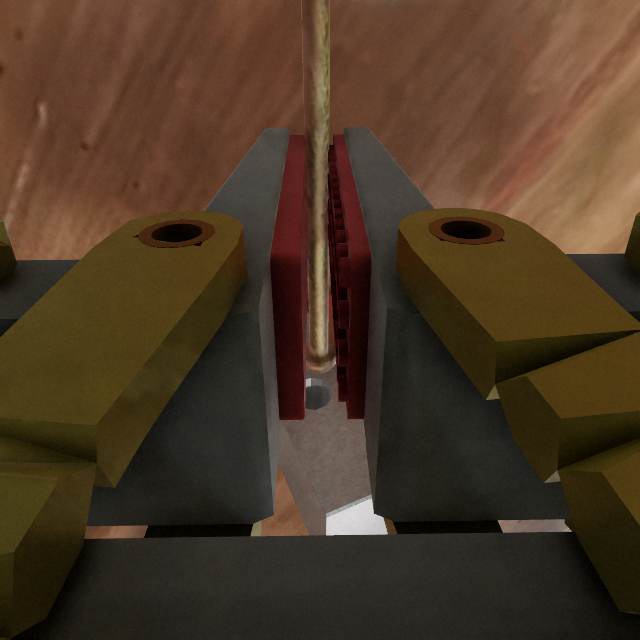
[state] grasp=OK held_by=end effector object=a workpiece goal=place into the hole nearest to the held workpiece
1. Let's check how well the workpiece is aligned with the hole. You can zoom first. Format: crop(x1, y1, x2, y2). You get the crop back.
crop(220, 280, 400, 460)
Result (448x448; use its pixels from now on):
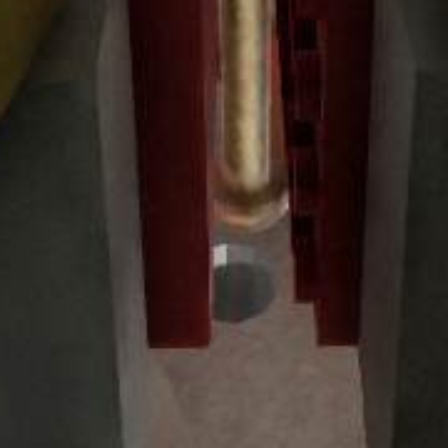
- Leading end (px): (246, 205)
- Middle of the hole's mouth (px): (230, 282)
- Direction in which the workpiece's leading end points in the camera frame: [0.01, 0.75, 0.66]
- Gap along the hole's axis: 12.0 mm
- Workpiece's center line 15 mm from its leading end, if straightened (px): (247, 102)
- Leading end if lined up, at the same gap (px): (229, 211)
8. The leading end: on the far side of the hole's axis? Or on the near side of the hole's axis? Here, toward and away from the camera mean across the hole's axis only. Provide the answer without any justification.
Far side
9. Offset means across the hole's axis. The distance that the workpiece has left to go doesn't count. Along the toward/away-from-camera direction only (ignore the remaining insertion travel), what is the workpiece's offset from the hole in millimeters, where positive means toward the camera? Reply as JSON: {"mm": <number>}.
{"mm": -0.7}
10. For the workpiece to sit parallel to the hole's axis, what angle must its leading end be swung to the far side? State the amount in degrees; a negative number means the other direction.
5
